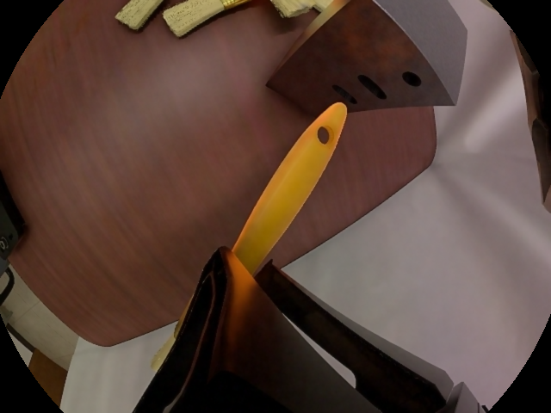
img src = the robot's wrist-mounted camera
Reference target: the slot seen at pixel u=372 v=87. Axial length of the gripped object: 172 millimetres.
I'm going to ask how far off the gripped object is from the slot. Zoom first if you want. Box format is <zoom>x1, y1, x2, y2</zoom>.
<zoom>240, 40, 470, 270</zoom>
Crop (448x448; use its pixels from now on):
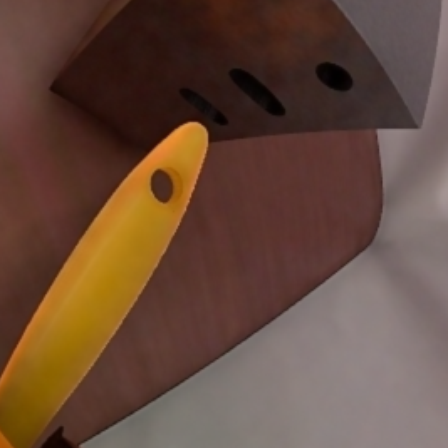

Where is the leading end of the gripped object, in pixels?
[200, 126]

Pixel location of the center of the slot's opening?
[258, 92]

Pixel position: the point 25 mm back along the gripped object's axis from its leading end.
[143, 215]

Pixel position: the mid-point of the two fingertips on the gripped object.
[3, 441]

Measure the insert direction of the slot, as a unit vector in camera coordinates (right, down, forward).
[0.48, -0.86, -0.16]

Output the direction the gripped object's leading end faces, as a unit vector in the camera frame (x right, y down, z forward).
[0.53, -0.84, -0.05]

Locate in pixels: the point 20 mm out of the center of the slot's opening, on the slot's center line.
[224, 159]

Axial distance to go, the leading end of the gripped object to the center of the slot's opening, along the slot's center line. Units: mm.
16.2 mm

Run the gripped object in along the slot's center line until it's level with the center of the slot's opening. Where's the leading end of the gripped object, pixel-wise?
[228, 74]

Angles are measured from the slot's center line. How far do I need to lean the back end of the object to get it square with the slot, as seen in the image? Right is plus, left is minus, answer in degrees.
3°

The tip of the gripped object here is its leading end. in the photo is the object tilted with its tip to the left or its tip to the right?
right

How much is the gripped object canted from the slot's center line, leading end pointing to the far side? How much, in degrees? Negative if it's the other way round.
6

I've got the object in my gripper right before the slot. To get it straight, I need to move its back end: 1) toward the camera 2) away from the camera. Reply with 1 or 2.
2
